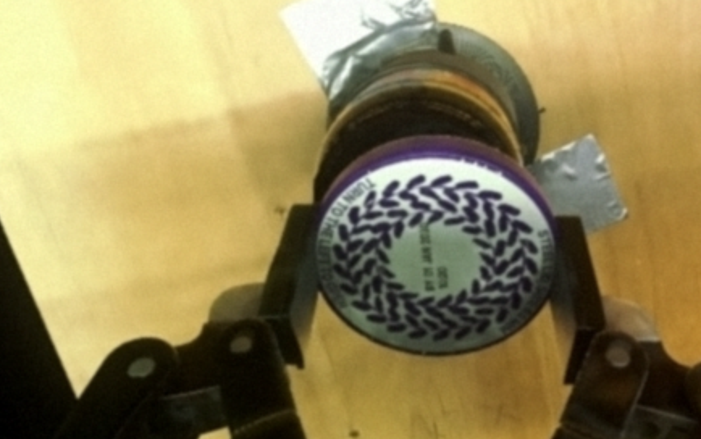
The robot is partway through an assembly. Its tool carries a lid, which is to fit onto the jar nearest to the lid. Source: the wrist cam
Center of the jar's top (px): [413, 213]
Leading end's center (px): [435, 242]
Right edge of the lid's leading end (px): [553, 256]
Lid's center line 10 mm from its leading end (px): [434, 264]
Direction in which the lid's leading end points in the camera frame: [0.02, -0.45, 0.89]
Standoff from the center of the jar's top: 0.0077 m
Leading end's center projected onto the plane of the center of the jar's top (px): [436, 233]
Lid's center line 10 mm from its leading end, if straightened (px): [434, 256]
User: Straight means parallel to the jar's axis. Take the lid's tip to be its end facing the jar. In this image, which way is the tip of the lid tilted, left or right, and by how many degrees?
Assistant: Left, 2 degrees
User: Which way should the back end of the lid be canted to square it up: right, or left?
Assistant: It should be canted left.
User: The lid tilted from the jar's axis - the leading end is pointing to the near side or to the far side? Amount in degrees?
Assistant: 13 deg to the near side
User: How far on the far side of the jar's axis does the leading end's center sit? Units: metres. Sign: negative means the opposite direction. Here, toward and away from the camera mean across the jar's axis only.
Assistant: 0.0048
